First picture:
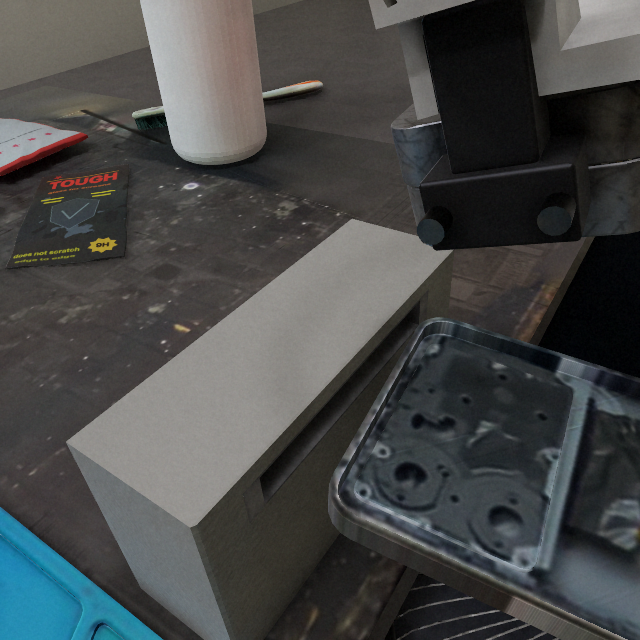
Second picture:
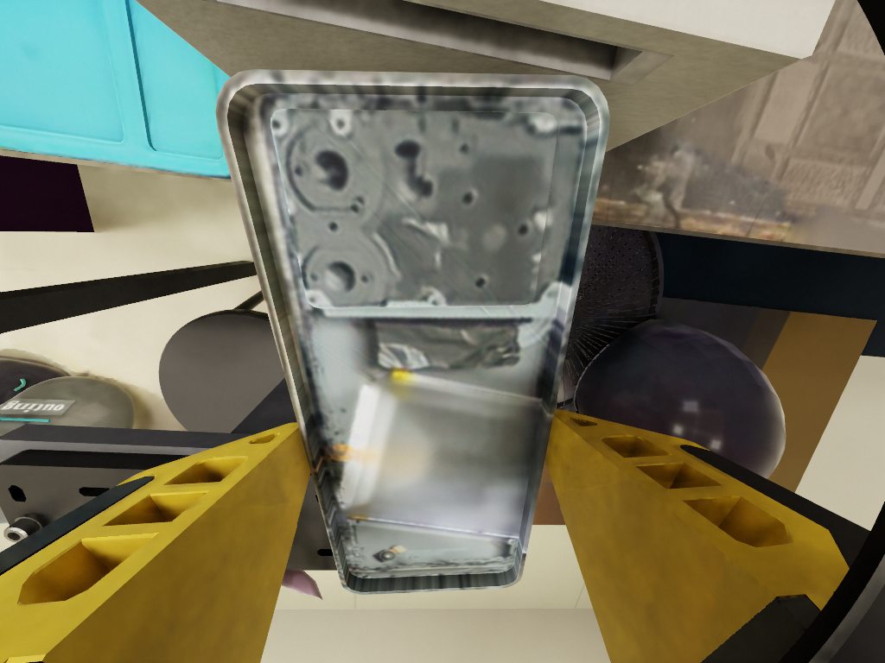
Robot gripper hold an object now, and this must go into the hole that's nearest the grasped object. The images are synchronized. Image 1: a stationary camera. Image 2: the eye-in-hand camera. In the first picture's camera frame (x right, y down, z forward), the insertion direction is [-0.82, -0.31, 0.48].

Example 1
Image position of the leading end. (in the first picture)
(379, 399)

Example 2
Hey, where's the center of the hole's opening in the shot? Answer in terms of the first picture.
(353, 387)

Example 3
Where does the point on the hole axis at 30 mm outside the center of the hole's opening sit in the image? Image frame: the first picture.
(454, 431)

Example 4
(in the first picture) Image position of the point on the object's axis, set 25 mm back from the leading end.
(469, 433)

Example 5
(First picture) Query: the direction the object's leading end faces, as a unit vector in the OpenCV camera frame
[-0.89, -0.31, 0.33]

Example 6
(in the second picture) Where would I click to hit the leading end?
(419, 79)

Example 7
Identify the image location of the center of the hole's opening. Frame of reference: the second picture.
(425, 25)

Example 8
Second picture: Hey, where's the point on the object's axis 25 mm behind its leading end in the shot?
(422, 217)

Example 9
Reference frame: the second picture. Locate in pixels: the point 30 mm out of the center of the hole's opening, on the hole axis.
(409, 199)

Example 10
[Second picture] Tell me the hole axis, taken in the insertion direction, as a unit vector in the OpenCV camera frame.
[0.13, -0.94, -0.31]

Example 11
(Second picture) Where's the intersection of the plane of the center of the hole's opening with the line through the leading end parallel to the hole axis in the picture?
(424, 24)

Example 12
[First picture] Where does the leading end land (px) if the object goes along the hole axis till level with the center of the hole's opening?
(353, 387)

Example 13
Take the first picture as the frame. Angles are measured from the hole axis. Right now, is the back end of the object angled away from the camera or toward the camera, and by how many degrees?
Away from the camera, 9.3 degrees

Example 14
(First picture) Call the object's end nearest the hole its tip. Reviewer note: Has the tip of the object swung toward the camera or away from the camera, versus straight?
The tip has swung 9.3° toward the camera.

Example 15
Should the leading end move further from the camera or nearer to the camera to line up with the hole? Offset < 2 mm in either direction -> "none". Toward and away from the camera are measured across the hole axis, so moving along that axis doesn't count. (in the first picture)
none

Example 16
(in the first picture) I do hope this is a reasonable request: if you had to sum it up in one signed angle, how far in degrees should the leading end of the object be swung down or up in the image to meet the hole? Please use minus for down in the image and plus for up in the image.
+2.5°

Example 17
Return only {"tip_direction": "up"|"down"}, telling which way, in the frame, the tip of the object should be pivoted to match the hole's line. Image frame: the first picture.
{"tip_direction": "up"}
